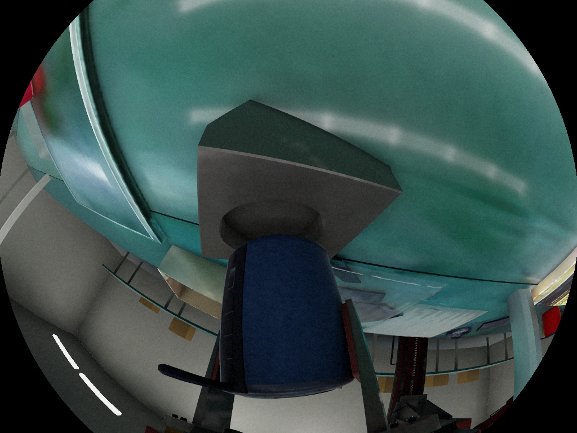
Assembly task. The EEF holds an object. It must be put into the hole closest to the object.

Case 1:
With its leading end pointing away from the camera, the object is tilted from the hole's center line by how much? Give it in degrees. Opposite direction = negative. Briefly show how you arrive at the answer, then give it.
If it were straight, the object would be seen about 69° from end-on
It's seen about 57° from end-on
Its back end leans 69 - 57 = 12° nearer to the camera, so its leading end points further from the camera
=> 12

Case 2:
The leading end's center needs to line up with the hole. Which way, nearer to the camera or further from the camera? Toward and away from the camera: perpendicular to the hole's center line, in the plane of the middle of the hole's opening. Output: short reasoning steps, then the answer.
Leading end at (278, 267), hole at (271, 233)
Gap along the axis ≈ 19.7 mm
Pushed straight in, it lands at (276, 243)
Its miss has a component of 10.0 px further from the camera
Scale that way ≈ 0.65 px/mm
Offset = 10.0 / 0.65 = 15.4 mm
=> Nearer

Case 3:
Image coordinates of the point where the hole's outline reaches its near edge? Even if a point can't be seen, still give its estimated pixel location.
(269, 198)

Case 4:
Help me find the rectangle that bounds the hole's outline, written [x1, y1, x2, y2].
[219, 199, 324, 256]

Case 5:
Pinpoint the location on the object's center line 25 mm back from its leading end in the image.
(280, 297)

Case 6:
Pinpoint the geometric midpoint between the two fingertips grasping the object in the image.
(285, 328)

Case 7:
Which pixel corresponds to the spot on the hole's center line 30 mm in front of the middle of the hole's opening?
(274, 273)
